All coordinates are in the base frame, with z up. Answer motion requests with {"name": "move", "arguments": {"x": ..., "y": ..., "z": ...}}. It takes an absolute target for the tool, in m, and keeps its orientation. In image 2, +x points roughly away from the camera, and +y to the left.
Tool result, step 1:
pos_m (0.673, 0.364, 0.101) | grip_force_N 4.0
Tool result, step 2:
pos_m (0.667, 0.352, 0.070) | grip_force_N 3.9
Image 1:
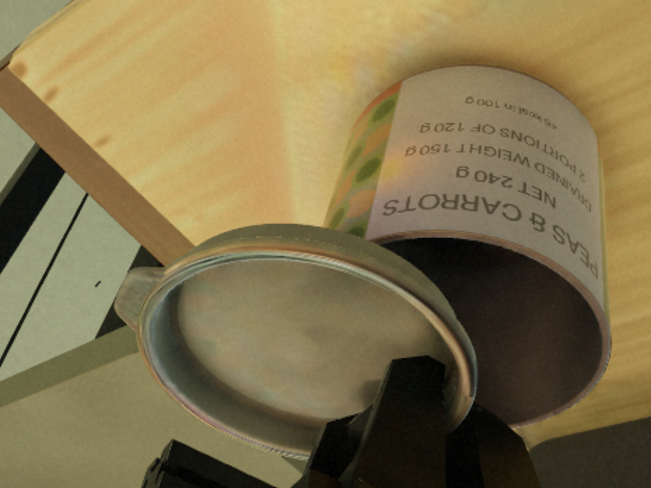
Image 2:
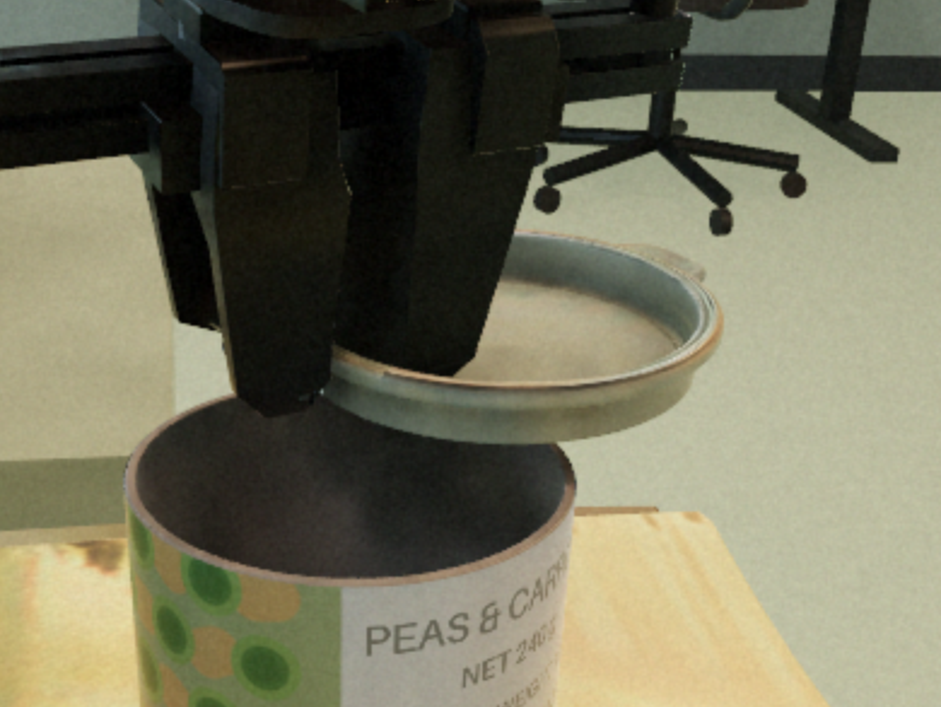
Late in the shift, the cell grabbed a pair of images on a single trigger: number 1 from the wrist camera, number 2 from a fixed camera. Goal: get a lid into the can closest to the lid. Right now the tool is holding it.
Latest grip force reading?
3.9 N

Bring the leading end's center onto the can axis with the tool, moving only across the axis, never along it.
{"name": "move", "arguments": {"x": 0.646, "y": 0.370, "z": 0.070}}
